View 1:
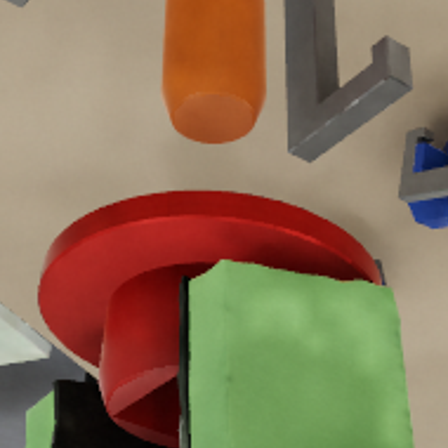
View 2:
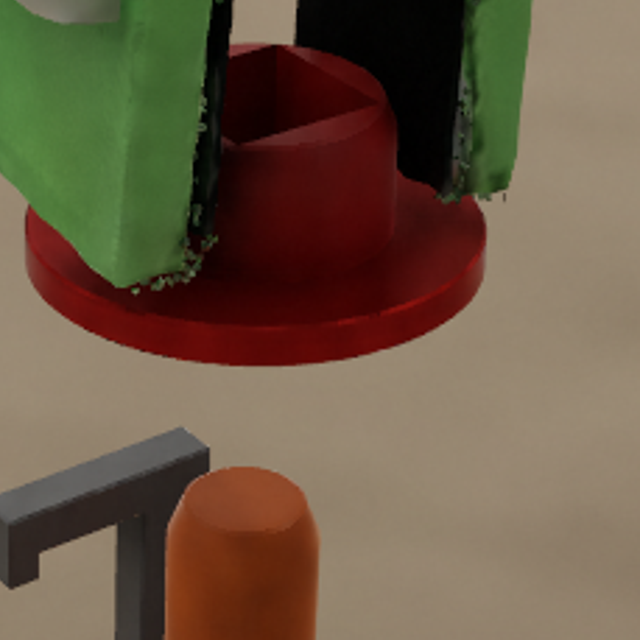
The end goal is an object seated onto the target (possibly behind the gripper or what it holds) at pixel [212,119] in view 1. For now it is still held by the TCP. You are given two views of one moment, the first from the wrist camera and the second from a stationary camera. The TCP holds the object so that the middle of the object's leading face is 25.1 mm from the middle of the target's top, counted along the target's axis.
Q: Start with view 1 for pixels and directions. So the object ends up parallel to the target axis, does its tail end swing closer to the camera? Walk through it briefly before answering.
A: Leading end at (212,290)
10 mm back along its center line: (207,365)
If it were straight, that would be at (210,368)
The difference has a component of 2.5 px closer to the camera
At about 3.54 px/mm, that's 2.5 / 3.54 = 0.7 mm
Its tail end leans asin(0.7 / 10) = 4° that way, so its leading end points farther from the camera
=> no
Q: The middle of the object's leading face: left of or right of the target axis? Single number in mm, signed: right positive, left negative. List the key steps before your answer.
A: Leading end at (212,290), target at (212,119)
Gap along the axis ≈ 25.1 mm
Pushed straight on, it lands at (215,121)
Its miss has a component of 2.4 px right
Scale that way ≈ 7.66 px/mm
Offset = 2.4 / 7.66 = 0.3 mm
=> 0.3
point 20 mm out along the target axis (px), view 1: (210,252)
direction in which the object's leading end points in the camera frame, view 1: [0.04, -0.83, 0.55]
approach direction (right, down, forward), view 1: [0.00, -0.87, 0.49]
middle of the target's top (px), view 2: (244,497)
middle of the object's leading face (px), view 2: (255,262)
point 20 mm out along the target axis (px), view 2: (250,309)
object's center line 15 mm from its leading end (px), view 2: (257,104)
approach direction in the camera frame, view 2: [-0.03, 0.81, 0.59]
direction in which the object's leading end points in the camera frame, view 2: [-0.02, 0.85, 0.52]
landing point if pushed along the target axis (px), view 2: (246,499)
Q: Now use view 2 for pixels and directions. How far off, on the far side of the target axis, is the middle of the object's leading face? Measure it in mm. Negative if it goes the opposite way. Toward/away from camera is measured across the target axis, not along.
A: -0.3
